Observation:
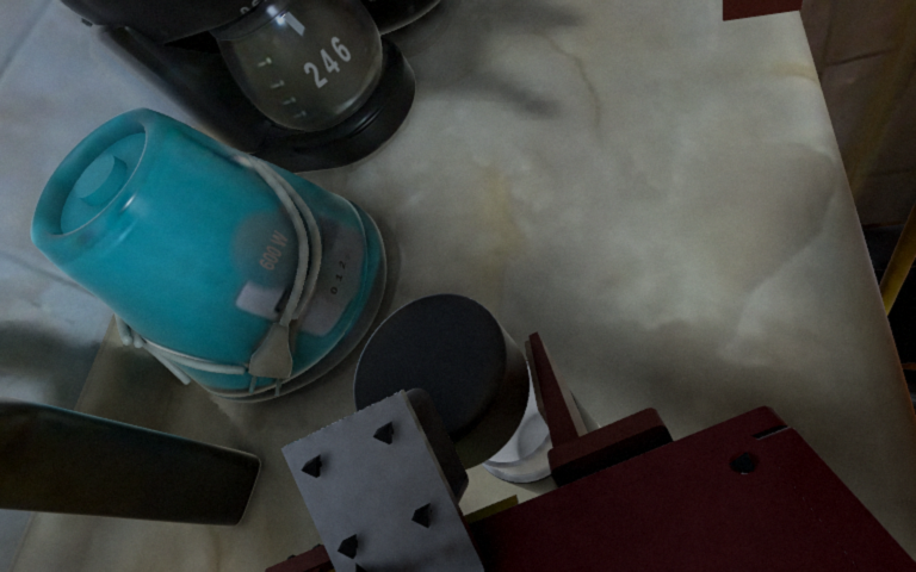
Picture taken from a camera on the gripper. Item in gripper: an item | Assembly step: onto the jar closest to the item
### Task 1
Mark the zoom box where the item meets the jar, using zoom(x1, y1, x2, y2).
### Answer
zoom(340, 250, 660, 570)
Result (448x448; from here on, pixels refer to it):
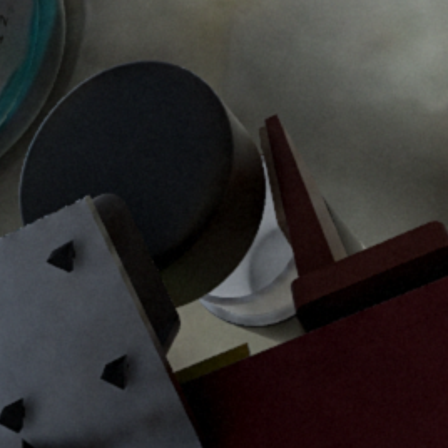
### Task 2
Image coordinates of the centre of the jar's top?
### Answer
(229, 223)
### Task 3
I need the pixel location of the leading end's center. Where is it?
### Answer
(163, 200)
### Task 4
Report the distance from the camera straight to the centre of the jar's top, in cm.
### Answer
20.2 cm
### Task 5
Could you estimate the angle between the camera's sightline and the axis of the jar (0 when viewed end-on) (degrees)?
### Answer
24
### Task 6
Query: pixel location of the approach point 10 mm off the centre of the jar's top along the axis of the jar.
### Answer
(216, 214)
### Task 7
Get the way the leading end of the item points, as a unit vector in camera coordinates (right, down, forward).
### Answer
[0.43, 0.51, 0.75]
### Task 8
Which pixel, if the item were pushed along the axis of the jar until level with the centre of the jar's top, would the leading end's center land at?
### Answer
(214, 234)
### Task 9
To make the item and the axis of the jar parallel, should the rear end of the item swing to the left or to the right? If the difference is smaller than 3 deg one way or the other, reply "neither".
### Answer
neither
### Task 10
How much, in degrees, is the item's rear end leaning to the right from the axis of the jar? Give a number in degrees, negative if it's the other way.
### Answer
-2
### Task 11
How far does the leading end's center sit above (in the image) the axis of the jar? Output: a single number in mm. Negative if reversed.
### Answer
-2.4
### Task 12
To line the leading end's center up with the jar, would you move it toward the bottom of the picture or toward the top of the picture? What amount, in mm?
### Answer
2.4 mm up
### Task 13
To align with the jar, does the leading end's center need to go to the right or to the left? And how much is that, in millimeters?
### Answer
4.3 mm right
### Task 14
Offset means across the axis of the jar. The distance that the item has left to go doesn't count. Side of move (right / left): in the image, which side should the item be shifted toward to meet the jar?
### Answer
Right
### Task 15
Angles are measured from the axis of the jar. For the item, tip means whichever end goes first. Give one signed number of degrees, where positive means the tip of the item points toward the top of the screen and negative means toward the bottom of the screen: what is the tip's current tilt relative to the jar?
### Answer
-5
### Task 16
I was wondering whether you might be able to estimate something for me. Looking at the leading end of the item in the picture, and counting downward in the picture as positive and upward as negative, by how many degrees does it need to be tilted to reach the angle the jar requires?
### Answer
-5°
